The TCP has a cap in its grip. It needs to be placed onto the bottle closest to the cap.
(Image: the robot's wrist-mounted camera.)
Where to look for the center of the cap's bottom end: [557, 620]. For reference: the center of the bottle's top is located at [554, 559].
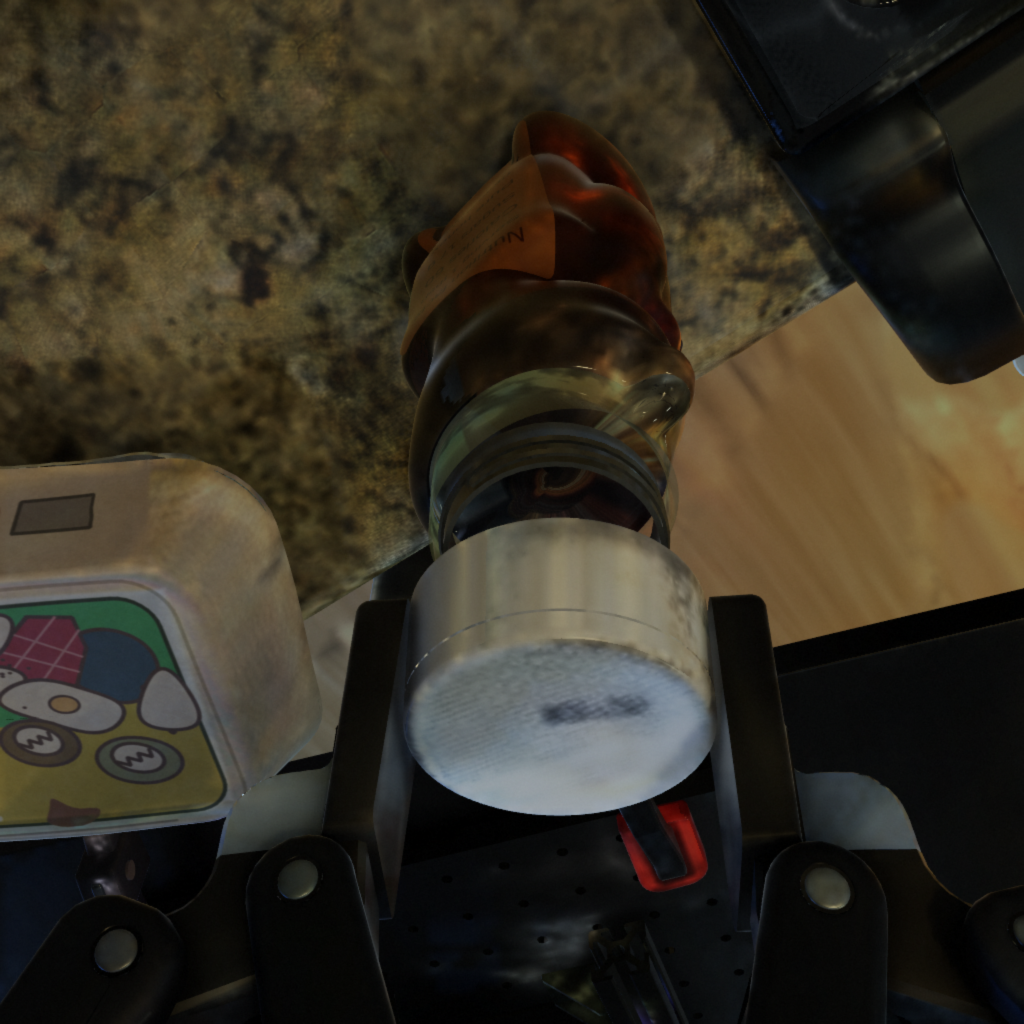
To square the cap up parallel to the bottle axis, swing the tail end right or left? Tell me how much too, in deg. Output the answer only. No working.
1.7° right

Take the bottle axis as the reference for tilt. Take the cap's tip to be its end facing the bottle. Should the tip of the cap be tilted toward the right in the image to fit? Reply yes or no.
no

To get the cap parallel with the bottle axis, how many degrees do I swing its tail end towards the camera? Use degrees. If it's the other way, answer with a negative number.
12.5

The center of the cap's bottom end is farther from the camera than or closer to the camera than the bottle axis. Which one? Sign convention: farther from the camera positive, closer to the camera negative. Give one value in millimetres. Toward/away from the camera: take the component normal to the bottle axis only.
2

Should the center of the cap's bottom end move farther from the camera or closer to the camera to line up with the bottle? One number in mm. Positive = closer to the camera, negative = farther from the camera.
2
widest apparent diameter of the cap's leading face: 297 px
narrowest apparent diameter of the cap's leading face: 191 px
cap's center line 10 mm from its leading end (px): [558, 679]
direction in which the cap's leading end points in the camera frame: [0.01, -0.70, 0.71]
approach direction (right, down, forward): [0.00, -0.53, 0.85]
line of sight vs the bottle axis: 34.7°
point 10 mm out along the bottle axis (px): [557, 599]
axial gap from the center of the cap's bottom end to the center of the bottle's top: 13 mm
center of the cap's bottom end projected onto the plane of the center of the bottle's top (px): [554, 568]
